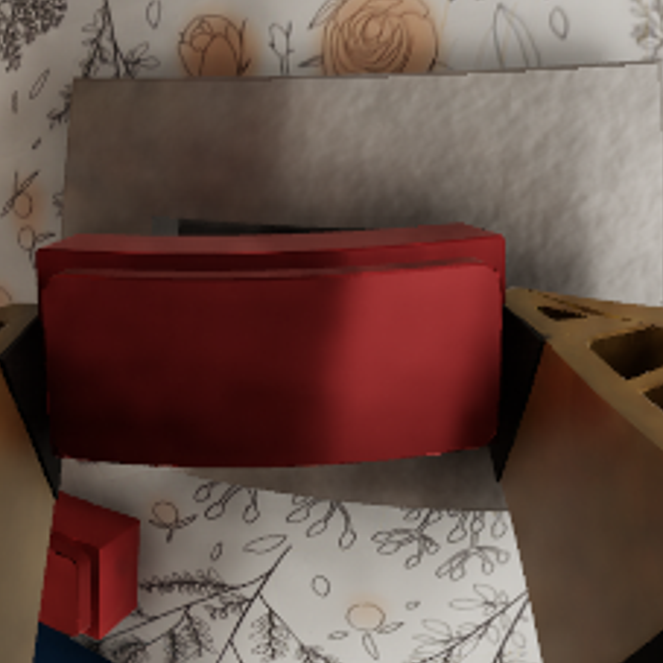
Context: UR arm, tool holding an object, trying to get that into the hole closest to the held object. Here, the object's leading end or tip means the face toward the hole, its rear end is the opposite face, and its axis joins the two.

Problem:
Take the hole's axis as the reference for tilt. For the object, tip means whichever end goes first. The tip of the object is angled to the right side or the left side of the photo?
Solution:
It is angled to the left side.
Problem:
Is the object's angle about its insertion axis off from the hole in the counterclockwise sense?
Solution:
Yes.
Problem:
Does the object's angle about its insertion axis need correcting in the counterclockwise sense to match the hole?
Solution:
No.
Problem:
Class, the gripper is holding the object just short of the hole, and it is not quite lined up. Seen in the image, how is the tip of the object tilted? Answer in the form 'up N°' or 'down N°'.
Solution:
up 4°
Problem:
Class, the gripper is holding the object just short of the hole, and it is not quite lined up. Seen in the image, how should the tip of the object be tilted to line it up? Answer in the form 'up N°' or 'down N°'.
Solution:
down 4°
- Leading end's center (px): (272, 329)
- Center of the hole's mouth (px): (305, 314)
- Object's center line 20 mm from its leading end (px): (273, 367)
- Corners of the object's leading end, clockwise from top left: (74, 233), (465, 221), (466, 400), (83, 411)
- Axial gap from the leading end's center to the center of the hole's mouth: 16.1 mm
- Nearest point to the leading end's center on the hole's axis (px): (278, 330)
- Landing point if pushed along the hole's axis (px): (300, 313)
